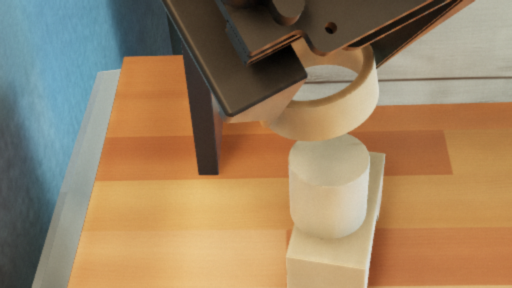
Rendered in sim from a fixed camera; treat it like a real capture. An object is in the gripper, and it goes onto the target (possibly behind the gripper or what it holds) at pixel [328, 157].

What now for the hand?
Tilt the object's upper end 9 degrees to the right and 3 degrees away from the viewer, pivoting on its leading end. Move the object 4 mm to the right and 2 mm toward the viewer. Then slide it straight on.
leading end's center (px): (318, 98)
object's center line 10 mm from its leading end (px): (313, 75)
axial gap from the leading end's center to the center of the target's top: 26 mm
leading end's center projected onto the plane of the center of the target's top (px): (318, 152)
